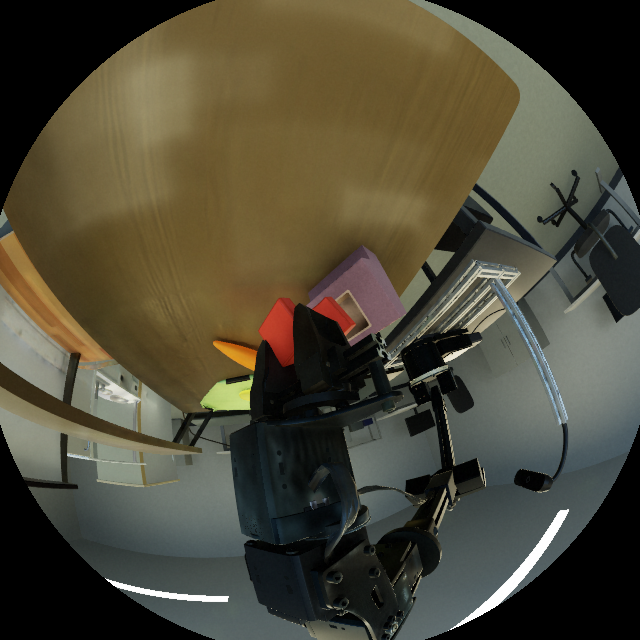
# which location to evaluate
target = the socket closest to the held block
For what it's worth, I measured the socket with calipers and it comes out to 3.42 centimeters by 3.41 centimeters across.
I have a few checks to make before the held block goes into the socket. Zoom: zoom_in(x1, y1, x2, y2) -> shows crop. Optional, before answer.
zoom_in(230, 220, 410, 400)
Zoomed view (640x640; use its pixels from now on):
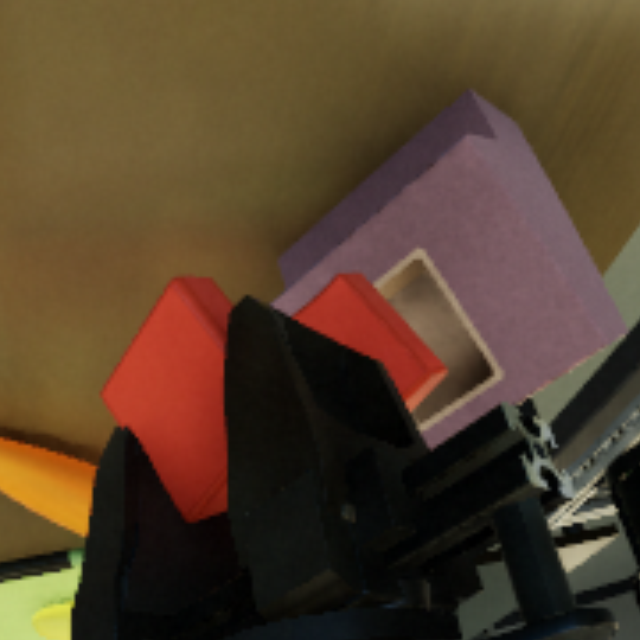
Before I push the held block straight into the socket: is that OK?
No. Tilt the held block's back end 3° down in the image, pivoting on its leading end. Twist it 12° clockwise, as seen from its back end. Move the held block 4 mm away from the camera. Then guide it straight in.
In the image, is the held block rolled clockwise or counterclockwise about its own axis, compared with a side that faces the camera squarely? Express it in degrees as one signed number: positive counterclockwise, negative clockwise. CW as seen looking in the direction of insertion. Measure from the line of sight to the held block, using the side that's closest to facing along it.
33
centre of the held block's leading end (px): x=365, y=366
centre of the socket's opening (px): x=406, y=351
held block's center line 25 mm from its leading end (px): x=297, y=380
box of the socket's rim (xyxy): [325, 255, 496, 441]
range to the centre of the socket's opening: 20.6 cm
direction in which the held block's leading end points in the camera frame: [0.57, -0.10, 0.81]
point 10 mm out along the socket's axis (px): x=387, y=357
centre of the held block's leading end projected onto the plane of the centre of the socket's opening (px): x=419, y=348
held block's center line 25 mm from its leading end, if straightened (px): x=300, y=387
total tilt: 3°
